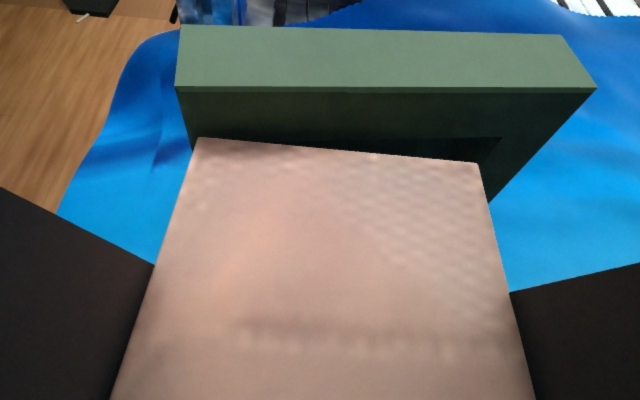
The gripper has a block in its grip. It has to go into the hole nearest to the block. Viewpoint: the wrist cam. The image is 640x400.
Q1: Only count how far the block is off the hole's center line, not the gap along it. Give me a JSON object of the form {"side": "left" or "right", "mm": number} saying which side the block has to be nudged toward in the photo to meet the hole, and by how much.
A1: {"side": "right", "mm": 10}
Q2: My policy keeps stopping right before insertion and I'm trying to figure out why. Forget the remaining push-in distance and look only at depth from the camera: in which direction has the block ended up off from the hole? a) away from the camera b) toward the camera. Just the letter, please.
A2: b
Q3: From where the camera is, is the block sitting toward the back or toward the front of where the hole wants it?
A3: front
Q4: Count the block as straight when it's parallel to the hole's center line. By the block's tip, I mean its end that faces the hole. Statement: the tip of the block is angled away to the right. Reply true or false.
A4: true
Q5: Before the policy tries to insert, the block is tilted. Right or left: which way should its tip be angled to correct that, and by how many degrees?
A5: Left, 9.3 degrees
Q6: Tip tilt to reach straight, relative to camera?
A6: 5.6° toward the camera.
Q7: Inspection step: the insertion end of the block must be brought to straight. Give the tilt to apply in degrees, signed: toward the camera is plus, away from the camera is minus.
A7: 5.6°
